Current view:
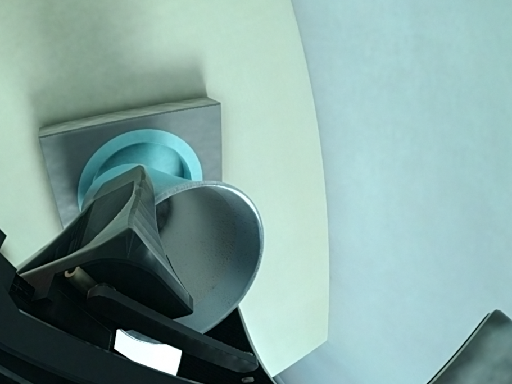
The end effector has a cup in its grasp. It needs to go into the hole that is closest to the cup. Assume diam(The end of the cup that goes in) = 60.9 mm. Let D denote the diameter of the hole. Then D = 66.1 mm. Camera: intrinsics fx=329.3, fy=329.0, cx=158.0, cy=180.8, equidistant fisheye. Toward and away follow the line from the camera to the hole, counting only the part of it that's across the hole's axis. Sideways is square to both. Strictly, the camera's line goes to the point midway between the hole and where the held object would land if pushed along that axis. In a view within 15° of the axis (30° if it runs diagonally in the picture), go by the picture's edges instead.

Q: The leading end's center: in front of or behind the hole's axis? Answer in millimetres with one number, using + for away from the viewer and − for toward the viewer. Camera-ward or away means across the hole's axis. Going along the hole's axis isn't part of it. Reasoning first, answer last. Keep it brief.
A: Leading end at (127, 210), hole at (143, 192)
Gap along the axis ≈ 7.4 mm
Pushed straight in, it lands at (124, 204)
Its miss has a component of 2.5 px away from the viewer
Scale that way ≈ 1.36 px/mm
Offset = 2.5 / 1.36 = 1.8 mm
So: 1.8
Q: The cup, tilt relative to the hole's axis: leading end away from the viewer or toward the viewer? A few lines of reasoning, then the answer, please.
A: If it were straight, the cup would be seen about 33° from end-on
It's seen about 29° from end-on
Its back end leans 33 - 29 = 4° toward the viewer, so its leading end points away from the viewer
So: away
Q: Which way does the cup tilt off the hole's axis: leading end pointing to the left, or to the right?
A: left
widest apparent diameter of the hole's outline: 105 px
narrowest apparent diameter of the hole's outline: 90 px
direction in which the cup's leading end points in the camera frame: [-0.43, -0.25, 0.87]
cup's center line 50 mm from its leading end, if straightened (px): (150, 260)
